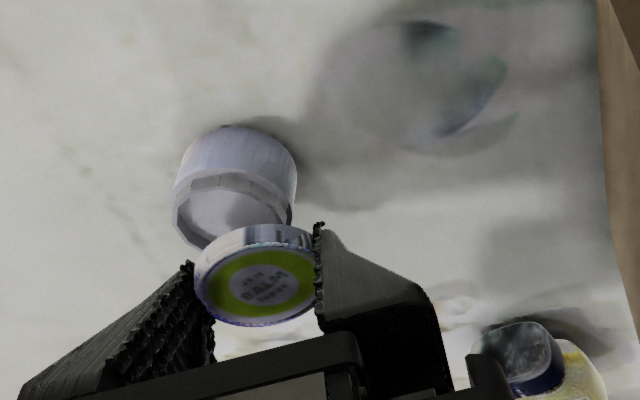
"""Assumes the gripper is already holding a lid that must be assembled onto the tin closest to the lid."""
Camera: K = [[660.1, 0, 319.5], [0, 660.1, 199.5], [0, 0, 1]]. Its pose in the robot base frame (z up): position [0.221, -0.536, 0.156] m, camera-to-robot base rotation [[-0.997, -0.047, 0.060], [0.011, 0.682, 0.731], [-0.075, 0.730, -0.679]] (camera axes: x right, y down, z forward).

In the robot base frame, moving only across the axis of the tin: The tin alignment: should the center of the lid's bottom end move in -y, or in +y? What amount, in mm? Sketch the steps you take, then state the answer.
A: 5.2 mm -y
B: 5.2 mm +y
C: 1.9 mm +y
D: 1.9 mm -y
Move right ≈ -12.7 mm, along [-0.98, 0.21, 0.00]
Move away from the camera ≈ -2.6 mm, along [0.21, 0.98, 0.00]
y: -12.7 × 0.21 + -2.6 × 0.98 = -5.2 mm
Final answer: A
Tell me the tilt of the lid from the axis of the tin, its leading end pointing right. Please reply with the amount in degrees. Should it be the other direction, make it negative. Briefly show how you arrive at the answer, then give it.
Leading end at (262,270)
10 mm back along its center line: (264,297)
If it were straight, that would be at (257,297)
The difference has a component of 6.8 px right
At about 3.44 px/mm, that's 6.8 / 3.44 = 2.0 mm
Its back end leans asin(2.0 / 10) = 12° that way, so its leading end points left
Final answer: -12
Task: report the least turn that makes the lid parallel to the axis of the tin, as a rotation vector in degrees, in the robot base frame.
[-1, 12, 0]
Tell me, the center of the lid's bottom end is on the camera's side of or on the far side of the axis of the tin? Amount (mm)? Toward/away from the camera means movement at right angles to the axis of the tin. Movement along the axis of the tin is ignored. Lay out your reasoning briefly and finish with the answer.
Leading end at (262,270), tin at (228,226)
Gap along the axis ≈ 12.2 mm
Pushed straight on, it lands at (267,239)
Its miss has a component of 5.3 px away from the camera
Scale that way ≈ 2.03 px/mm
Offset = 5.3 / 2.03 = 2.6 mm
Final answer: 2.6 mm to the far side
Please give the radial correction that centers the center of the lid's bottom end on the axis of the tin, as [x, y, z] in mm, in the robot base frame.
[11.8, -5.2, 0.0]
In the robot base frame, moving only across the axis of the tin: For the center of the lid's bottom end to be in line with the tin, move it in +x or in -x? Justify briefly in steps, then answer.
Move right ≈ -12.7 mm, along [-0.98, 0.21, 0.00]
Move away from the camera ≈ -2.6 mm, along [0.21, 0.98, 0.00]
x: -12.7 × -0.98 + -2.6 × 0.21 = 11.9 mm
Final answer: +x
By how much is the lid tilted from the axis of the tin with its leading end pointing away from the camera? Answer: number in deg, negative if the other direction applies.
4
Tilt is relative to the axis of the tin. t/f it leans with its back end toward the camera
true
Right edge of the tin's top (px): (284,237)
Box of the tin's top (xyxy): [172, 187, 284, 261]
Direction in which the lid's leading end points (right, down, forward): [-0.13, -0.71, 0.69]
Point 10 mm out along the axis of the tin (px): (222,251)
